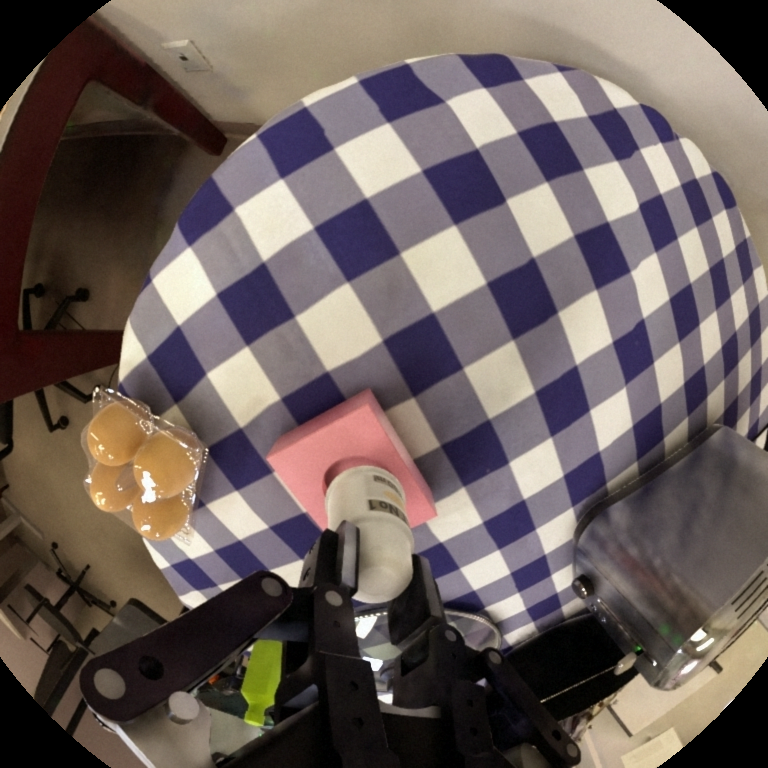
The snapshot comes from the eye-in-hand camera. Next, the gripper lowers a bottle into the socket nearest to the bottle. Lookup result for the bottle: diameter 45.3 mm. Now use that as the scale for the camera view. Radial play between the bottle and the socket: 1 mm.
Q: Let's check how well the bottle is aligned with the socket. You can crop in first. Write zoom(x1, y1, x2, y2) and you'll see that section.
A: zoom(220, 330, 540, 650)
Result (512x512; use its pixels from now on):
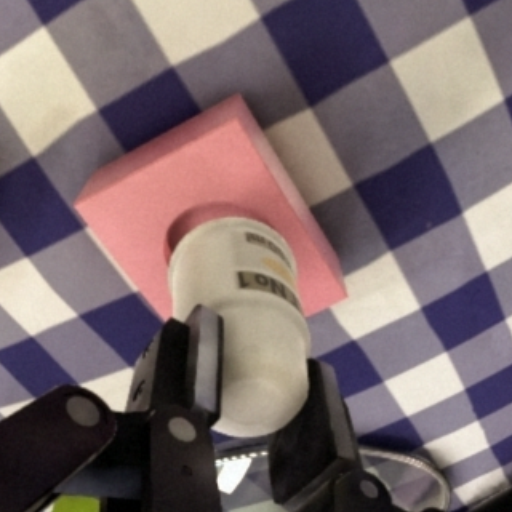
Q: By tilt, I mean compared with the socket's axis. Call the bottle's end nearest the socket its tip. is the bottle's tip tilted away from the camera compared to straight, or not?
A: yes
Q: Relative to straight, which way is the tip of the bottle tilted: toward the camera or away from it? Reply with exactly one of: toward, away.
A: away
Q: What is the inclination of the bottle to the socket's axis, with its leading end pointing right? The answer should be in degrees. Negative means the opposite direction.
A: -4
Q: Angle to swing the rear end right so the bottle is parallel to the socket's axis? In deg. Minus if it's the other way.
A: -4
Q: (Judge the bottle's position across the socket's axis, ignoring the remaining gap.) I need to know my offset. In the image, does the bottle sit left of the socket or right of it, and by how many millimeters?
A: Right of it, 4.6 mm
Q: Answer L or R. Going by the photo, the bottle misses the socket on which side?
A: R
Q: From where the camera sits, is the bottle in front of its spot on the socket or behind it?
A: in front
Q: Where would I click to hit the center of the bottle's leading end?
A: (232,275)
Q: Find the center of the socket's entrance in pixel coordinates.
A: (221,252)
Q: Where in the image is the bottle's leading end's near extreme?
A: (235,216)
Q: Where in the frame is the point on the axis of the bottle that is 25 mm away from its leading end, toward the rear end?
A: (237,309)
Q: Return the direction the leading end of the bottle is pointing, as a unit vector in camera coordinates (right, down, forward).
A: [-0.11, -0.09, 0.99]
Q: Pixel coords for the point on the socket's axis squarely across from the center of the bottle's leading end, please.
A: (218,288)
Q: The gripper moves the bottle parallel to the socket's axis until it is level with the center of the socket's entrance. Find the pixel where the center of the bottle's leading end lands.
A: (234,240)
